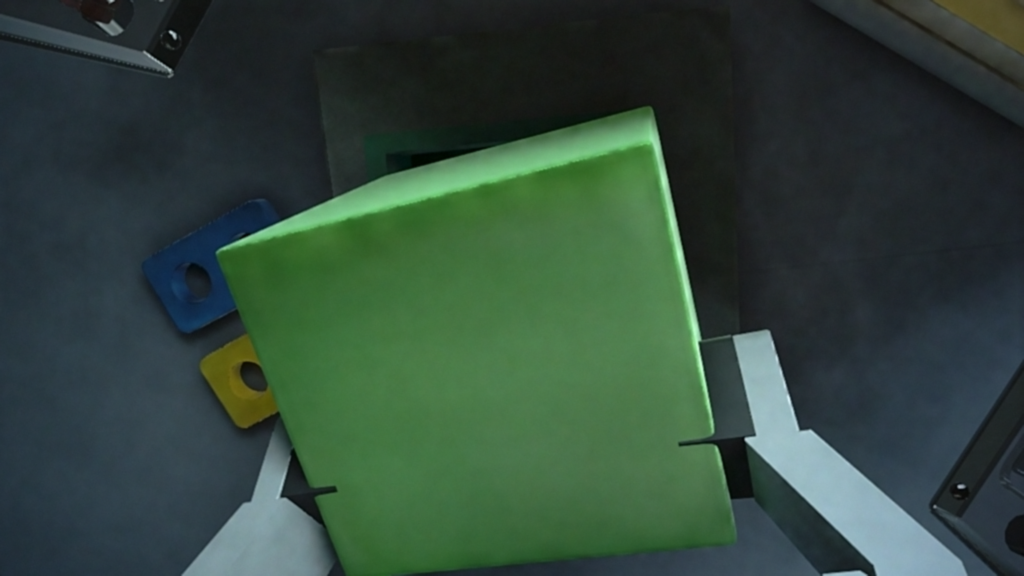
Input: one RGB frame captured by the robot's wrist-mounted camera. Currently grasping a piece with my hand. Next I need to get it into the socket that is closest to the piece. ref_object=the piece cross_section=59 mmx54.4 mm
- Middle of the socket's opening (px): [520, 257]
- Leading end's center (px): [542, 265]
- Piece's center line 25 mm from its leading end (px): [522, 304]
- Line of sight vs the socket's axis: 9 degrees
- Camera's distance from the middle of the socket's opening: 16.1 cm
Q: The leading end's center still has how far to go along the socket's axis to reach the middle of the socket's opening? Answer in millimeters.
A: Can't tell exactly from nearly end-on: roughly 7 to 25 mm. A look from the side would settle it.
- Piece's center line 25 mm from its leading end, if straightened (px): [539, 286]
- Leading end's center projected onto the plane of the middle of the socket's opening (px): [544, 255]
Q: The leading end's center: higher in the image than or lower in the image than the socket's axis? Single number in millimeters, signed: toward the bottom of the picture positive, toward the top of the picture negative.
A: -0.5
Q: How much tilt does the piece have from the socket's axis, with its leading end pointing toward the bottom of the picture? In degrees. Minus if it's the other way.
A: -8
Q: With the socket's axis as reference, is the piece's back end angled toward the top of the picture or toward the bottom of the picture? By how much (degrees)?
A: 8 degrees down
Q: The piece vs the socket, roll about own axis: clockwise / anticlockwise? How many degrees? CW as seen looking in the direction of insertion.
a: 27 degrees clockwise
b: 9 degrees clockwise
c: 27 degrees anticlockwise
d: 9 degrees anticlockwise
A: d
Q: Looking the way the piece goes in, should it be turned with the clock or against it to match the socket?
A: With it
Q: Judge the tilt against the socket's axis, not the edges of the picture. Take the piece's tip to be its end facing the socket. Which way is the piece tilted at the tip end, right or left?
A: Right
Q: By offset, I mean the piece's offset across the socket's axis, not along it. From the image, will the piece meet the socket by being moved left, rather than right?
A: Yes
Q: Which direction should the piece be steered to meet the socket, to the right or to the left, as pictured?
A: It should be steered to the left.
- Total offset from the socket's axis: 5.8 mm
